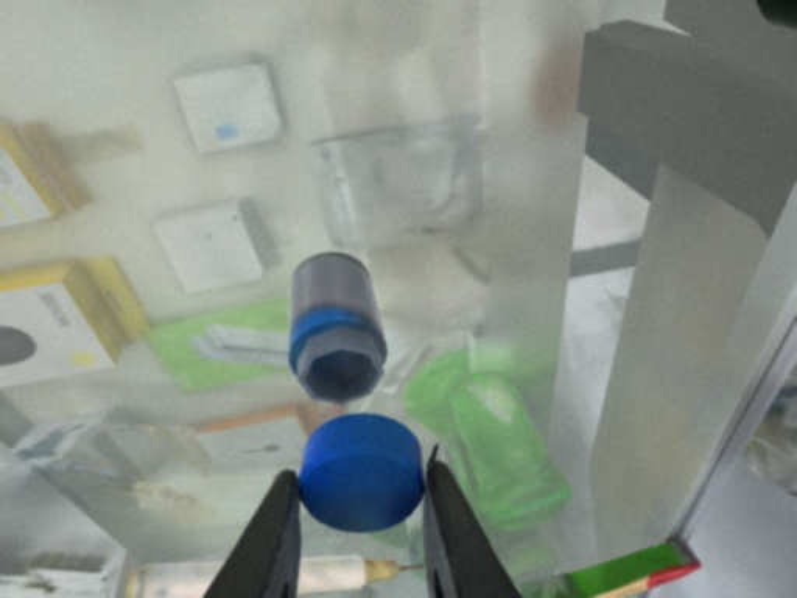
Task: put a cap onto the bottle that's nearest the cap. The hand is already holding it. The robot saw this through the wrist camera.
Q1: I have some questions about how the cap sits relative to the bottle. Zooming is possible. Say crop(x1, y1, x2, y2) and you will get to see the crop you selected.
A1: crop(240, 310, 470, 540)
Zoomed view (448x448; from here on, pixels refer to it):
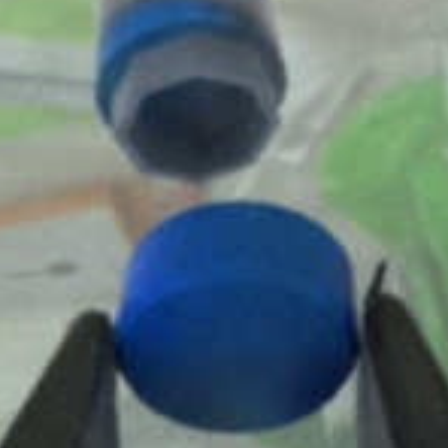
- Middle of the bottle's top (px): [197, 129]
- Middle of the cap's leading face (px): [239, 286]
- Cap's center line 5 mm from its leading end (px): [238, 323]
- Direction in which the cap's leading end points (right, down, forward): [-0.04, -0.50, 0.87]
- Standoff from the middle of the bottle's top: 19.1 mm
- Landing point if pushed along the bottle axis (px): [221, 157]

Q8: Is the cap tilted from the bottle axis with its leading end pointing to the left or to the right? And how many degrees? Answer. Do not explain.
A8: 8° right

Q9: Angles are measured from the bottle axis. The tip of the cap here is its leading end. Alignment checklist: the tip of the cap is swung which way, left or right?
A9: right

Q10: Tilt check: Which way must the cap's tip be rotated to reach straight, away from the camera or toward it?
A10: The tip must be rotated 8° toward the camera.

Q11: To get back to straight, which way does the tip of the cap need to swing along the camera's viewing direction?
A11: Toward the camera

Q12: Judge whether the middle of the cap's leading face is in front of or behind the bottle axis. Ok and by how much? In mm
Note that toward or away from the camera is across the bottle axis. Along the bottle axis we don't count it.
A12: 6.0 mm behind

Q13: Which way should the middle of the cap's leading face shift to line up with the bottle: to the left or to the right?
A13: Left

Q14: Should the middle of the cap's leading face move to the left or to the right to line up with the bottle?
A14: Left
